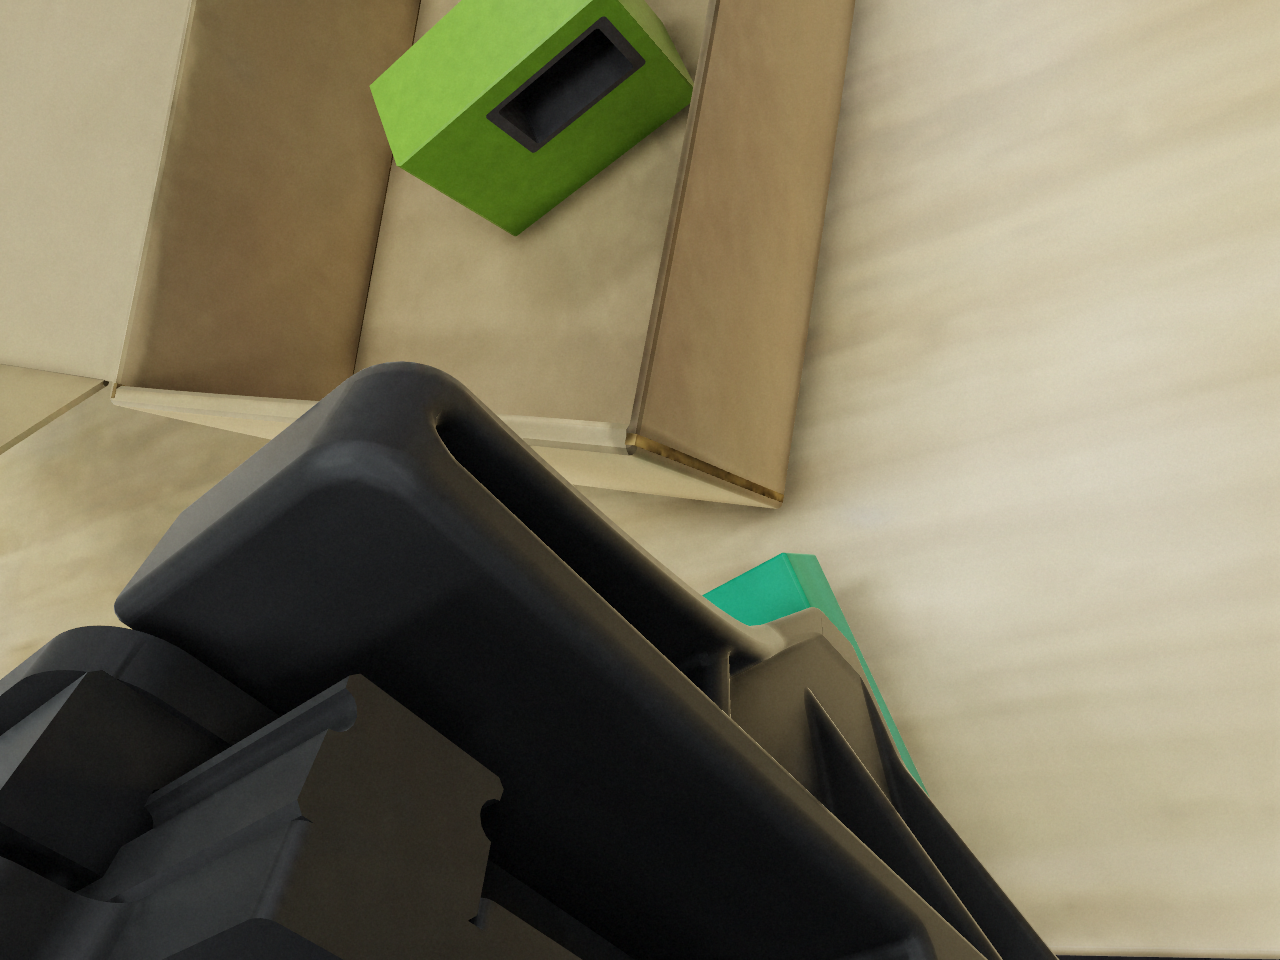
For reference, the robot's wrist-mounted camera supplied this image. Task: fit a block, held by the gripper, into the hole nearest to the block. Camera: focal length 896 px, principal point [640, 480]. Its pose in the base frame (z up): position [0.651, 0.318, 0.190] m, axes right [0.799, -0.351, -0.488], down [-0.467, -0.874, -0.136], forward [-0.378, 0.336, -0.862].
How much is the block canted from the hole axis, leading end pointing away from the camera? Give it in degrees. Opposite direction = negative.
-1
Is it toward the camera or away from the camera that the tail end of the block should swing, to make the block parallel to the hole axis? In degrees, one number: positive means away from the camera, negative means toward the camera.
-1
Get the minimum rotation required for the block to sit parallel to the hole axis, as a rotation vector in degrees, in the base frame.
[-1, 0, 0]
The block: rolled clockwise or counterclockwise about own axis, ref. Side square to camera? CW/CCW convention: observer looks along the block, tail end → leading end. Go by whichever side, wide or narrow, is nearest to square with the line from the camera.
Counterclockwise
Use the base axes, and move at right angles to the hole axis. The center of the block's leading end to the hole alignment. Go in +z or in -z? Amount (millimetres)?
0.0 mm
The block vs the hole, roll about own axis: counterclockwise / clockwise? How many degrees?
Counterclockwise, 4°
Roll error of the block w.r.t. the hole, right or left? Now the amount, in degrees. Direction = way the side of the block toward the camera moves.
Left, 4°
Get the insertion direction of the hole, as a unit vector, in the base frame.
[0.00, 1.00, 0.00]
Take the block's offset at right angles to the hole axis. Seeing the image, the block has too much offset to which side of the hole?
The left
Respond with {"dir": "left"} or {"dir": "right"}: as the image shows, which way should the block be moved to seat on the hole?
{"dir": "right"}
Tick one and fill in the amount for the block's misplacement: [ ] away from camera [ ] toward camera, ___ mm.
Away from camera, 2.9 mm
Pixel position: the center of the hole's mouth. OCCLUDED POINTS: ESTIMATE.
[566, 89]
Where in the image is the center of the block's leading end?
[736, 585]
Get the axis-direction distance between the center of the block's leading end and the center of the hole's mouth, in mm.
120.3 mm
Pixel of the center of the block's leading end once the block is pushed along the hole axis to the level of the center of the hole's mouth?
[536, 113]
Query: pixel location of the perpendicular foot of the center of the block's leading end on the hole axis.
[777, 564]
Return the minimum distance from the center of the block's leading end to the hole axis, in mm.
8.9 mm
